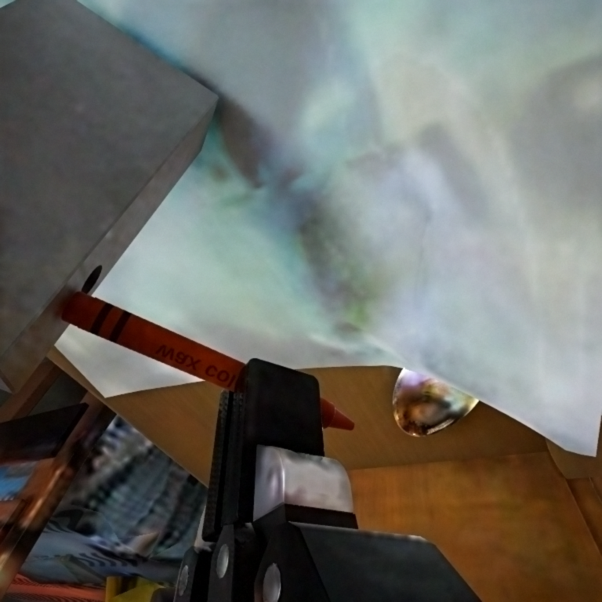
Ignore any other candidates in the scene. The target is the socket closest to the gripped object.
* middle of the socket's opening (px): (91,281)
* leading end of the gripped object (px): (69,304)
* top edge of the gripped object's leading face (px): (78,290)
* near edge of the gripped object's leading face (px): (66,303)
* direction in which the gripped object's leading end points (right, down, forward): [-0.85, -0.44, -0.29]
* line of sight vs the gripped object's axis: 79°

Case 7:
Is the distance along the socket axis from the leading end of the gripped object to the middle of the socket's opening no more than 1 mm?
yes
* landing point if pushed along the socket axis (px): (67,304)

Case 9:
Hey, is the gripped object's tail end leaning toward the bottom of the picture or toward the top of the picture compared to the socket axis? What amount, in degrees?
up, 2°

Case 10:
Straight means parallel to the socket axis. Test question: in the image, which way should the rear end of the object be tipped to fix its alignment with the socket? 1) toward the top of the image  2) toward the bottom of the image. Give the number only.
2

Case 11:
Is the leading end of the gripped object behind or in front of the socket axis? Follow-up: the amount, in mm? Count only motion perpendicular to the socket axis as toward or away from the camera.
in front, 7 mm

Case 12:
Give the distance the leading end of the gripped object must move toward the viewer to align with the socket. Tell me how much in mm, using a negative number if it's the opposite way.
-7

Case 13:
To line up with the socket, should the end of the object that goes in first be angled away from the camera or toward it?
away
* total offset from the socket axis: 10 mm
